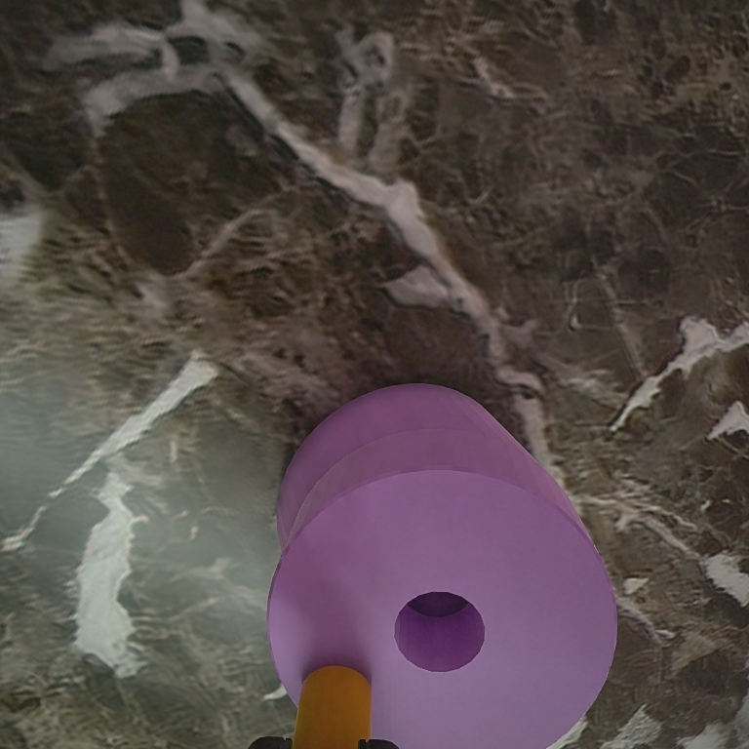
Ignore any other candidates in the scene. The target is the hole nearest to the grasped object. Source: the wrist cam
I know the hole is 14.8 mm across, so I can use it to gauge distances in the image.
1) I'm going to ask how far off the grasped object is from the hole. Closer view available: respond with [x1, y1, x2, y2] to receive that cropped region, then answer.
[60, 289, 520, 749]
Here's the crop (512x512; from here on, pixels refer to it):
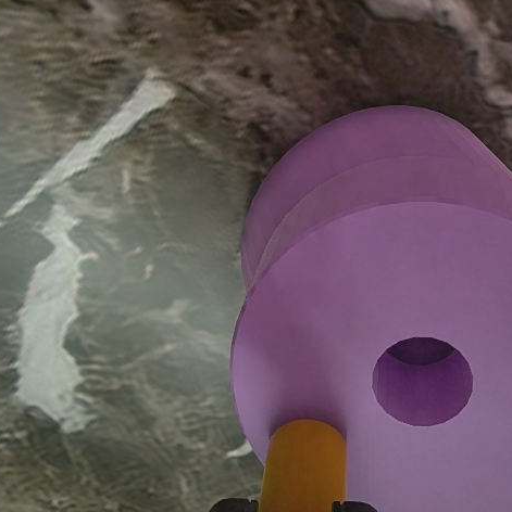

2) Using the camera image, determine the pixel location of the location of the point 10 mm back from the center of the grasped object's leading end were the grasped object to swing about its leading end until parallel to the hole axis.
[299, 493]

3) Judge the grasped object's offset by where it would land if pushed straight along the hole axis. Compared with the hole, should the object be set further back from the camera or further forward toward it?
Further forward

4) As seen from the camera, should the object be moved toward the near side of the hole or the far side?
near

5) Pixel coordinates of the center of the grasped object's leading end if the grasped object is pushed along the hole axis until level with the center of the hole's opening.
[308, 442]

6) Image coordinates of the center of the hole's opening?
[422, 382]

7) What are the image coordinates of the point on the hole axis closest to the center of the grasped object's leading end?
[422, 384]

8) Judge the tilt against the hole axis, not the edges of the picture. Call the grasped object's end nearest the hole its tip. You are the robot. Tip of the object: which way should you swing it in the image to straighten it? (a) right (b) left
a

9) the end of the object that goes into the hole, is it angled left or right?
left

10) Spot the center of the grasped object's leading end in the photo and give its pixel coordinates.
[307, 445]

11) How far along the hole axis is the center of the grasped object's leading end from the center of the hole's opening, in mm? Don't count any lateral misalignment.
0.7 mm

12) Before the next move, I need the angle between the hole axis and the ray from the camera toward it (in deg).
33.1

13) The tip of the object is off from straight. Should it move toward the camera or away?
away

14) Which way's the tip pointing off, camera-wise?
Toward the camera.
